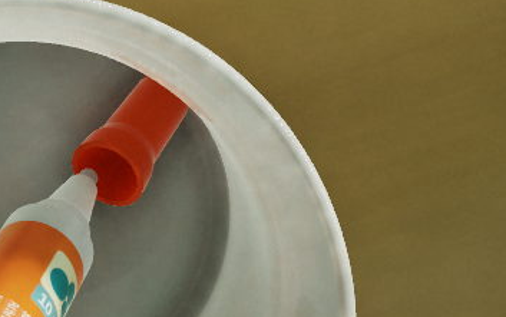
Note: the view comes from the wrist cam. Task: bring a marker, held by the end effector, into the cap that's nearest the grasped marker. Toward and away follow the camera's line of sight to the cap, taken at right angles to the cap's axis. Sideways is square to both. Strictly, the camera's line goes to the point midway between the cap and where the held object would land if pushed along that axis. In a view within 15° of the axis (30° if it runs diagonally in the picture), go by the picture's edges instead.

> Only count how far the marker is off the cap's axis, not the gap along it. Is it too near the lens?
No
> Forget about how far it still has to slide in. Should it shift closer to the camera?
Yes
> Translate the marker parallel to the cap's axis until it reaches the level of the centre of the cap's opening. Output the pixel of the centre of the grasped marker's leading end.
[92, 171]
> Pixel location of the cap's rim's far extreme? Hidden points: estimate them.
[93, 192]
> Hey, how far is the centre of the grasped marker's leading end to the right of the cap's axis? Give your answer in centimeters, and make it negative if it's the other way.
-0.26
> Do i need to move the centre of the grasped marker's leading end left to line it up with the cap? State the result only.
no
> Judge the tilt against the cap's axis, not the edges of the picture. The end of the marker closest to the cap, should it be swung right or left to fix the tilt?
It should be swung right.
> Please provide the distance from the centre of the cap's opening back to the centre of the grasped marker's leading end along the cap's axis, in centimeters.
0.13 cm
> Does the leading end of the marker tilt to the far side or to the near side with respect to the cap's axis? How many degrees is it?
far side, 12°
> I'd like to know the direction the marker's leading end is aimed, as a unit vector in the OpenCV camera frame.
[0.32, -0.38, 0.87]
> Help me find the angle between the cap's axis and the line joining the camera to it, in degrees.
46°
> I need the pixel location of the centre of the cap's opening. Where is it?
[106, 174]
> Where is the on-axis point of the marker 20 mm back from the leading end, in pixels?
[56, 230]
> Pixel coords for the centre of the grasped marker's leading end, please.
[90, 174]
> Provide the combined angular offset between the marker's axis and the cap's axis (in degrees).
13°
